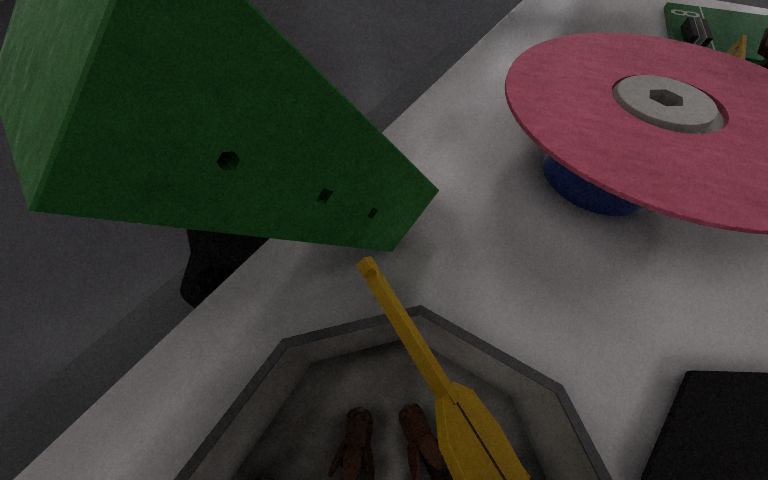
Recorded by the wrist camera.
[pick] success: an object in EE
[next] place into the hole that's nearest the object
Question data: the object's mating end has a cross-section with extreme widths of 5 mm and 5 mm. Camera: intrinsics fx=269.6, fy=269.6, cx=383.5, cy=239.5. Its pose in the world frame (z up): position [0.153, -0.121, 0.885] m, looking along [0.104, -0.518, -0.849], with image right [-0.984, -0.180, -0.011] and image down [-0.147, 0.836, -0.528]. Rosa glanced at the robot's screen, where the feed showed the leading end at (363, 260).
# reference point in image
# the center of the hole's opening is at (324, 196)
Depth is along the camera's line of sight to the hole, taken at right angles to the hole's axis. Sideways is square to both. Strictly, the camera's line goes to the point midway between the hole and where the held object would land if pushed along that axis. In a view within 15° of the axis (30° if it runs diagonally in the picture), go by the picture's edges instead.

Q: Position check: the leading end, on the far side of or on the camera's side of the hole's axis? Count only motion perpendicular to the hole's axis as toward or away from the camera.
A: far side

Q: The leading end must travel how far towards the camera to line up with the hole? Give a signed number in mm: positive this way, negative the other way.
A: 9.9

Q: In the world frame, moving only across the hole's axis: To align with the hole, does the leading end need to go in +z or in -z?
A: +z

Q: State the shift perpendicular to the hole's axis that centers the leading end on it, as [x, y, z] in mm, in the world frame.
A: [-2.2, -3.0, 11.7]

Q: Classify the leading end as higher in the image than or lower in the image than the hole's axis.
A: lower

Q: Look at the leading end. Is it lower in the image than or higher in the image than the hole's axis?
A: lower

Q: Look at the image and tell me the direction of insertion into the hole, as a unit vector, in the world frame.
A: [0.80, -0.60, 0.00]

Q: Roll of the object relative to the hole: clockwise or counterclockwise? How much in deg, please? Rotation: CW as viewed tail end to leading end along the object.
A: Hard to tell from this view: somewhere between 2° clockwise and 26° counterclockwise. A closer look or another angle would help.

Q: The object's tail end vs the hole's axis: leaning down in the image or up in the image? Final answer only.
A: down

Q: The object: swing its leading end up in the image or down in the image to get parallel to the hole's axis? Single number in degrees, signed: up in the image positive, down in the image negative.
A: -13

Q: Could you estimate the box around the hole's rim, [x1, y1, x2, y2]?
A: [315, 187, 333, 203]

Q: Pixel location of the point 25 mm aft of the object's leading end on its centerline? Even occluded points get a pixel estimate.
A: (400, 320)

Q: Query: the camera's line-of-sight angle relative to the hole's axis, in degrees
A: 52

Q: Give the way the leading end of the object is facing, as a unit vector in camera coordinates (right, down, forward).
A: [-0.52, -0.79, 0.32]

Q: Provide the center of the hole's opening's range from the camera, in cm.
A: 10.5 cm

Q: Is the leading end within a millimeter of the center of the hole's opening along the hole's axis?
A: no

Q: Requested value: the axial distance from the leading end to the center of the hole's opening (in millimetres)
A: 25.3

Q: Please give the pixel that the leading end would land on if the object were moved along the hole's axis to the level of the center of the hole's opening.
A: (322, 220)

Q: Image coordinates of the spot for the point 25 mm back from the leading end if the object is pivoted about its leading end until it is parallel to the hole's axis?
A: (412, 308)
